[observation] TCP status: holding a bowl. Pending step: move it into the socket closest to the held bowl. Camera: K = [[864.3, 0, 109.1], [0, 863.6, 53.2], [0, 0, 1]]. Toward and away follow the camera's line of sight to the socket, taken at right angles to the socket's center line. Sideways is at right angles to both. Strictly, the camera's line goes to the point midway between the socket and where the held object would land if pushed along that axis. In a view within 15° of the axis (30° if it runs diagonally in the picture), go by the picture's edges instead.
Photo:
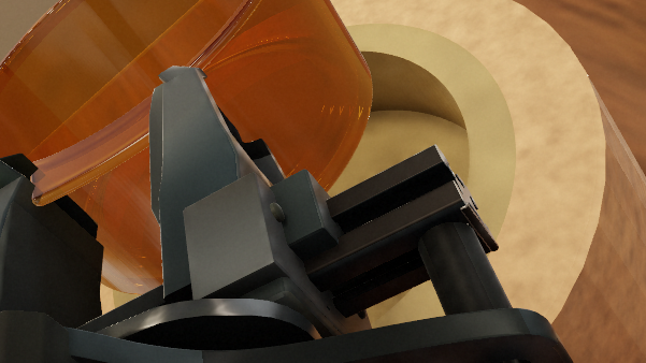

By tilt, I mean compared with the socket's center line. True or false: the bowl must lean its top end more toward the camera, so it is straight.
True
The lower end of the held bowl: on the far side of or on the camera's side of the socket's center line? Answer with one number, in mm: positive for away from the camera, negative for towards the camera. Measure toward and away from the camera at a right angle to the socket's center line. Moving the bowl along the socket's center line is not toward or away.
9
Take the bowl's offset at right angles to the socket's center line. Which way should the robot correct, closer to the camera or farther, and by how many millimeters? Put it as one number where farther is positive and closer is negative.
-9 mm
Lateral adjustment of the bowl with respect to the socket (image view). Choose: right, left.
Right
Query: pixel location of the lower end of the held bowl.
[217, 154]
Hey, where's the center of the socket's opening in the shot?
[287, 191]
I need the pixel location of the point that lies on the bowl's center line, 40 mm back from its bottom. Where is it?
[112, 27]
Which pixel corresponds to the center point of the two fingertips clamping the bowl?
[119, 151]
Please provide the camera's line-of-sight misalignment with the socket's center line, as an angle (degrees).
47.5°
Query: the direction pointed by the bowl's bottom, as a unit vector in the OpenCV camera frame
[0.60, 0.72, 0.35]
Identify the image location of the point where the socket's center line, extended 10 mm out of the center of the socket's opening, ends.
[263, 166]
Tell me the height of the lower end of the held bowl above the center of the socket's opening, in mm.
14 mm
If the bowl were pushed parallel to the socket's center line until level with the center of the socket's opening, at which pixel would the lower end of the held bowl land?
[251, 190]
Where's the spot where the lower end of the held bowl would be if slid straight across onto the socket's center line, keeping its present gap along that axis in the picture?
[253, 155]
